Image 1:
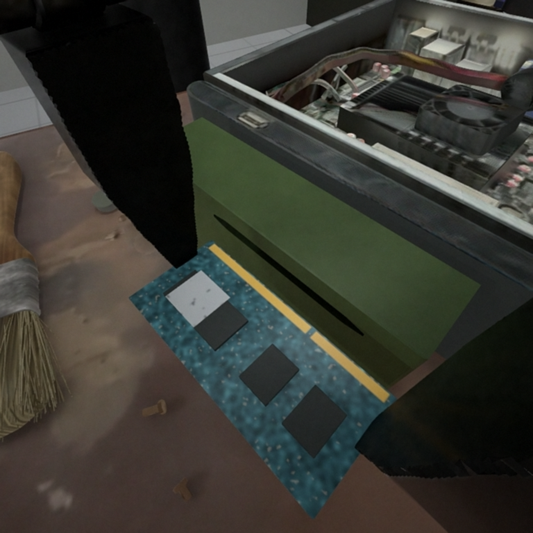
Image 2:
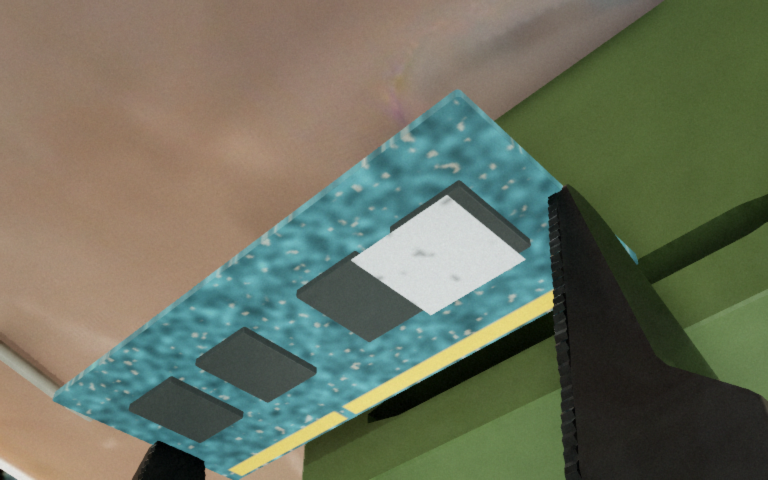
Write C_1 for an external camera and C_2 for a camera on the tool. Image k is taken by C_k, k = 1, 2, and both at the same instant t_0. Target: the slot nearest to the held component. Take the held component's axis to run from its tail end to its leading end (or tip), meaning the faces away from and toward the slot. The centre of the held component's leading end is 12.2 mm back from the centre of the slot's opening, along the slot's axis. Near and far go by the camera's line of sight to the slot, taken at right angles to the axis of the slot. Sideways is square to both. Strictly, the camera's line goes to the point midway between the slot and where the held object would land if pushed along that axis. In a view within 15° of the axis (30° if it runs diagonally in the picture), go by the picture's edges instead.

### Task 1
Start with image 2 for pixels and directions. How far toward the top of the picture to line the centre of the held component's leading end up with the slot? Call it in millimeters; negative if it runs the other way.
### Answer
18.0
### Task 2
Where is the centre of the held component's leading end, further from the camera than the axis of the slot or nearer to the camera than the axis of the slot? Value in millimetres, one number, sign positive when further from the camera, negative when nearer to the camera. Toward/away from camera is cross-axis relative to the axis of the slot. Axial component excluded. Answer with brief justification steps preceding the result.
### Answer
Image 2: leading end at (405, 386), slot at (553, 320)
Image 1: leading end at (288, 307), slot at (278, 266)
Let g be the gap along the axis, d the offset away from image 2's camera, and s the offset downward in image 2
s ≈ 18.0 mm
In image 2 it looks 9.1 mm out along the axis: 0.72 g + 0.69 d - 0.08 s = 9.1
In image 1 it looks 10.4 mm across the axis (down is positive): 0.89 d + 0.46 s = 10.4
Solving: g = 12.4 mm, d = 2.4 mm
Answer: 2.4
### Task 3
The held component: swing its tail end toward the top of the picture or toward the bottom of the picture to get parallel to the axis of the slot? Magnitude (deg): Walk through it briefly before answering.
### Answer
Leading end at (405, 386)
20 mm back along its center line: (286, 315)
If it were straight, that would be at (286, 312)
The difference has a component of 2.0 px toward the bottom of the picture
At about 8.81 px/mm, that's 2.0 / 8.81 = 0.2 mm
Its tail end leans asin(0.2 / 20) = 1° that way, so its leading end points toward the top of the picture
Answer: 1° up
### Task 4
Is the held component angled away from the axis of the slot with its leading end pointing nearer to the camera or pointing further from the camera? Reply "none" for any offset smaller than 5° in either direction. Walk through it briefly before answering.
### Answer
If it were straight, the held component would be seen about 52° from end-on
It's seen about 52° from end-on
Its tail end leans 52 - 52 = 0°
Answer: none
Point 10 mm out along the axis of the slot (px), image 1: (256, 284)
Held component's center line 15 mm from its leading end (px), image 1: (249, 344)
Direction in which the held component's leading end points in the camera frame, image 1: [0.71, -0.58, 0.40]
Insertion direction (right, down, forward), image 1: [0.71, -0.59, 0.39]
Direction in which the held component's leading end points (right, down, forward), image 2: [0.69, 0.50, 0.52]
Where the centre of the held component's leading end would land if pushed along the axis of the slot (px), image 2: (466, 424)
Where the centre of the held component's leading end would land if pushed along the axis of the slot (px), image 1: (317, 280)
